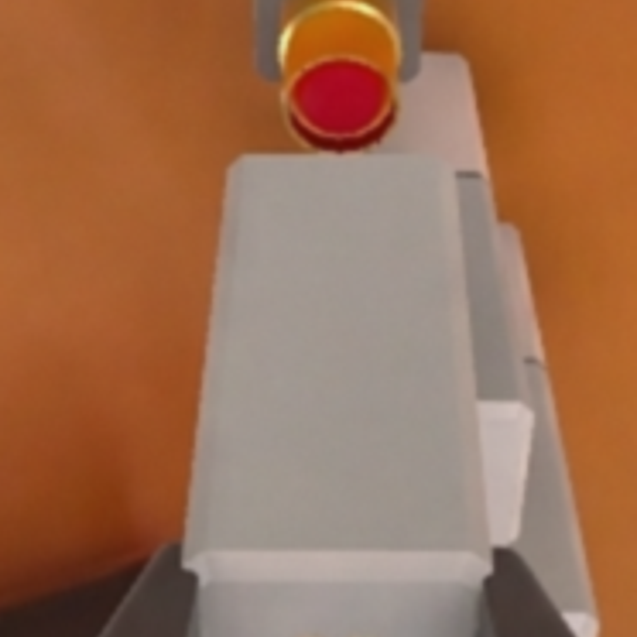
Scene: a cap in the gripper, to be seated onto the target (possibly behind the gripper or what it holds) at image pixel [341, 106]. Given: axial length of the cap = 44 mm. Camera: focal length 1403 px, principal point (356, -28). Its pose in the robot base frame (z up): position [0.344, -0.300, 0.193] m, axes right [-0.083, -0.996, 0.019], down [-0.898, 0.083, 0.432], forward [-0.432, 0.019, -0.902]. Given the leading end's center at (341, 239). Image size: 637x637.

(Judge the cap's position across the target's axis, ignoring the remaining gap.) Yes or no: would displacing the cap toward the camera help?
Yes
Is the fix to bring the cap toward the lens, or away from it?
Toward the lens, 2 mm.
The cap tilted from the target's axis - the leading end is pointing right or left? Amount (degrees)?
right, 1.0°
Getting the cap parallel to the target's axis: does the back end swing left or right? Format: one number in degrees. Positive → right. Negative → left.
1.0
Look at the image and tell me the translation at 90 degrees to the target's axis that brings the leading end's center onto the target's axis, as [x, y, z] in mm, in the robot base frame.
[1.9, -0.4, 0.0]
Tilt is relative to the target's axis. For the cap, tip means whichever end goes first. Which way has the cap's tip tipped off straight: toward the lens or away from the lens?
Toward the lens, by 6.0°.
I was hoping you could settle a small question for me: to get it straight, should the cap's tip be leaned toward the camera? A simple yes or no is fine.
No
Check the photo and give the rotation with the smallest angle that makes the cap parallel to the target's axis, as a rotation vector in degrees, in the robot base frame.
[1, 6, 0]
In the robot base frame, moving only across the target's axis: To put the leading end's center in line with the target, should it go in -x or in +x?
+x
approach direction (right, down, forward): [-0.02, -0.43, 0.90]
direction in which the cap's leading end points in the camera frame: [0.00, -0.52, 0.85]
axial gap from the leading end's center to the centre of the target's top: 22 mm
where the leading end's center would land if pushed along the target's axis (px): (339, 121)
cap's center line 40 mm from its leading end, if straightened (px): (346, 575)
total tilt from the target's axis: 6.1°
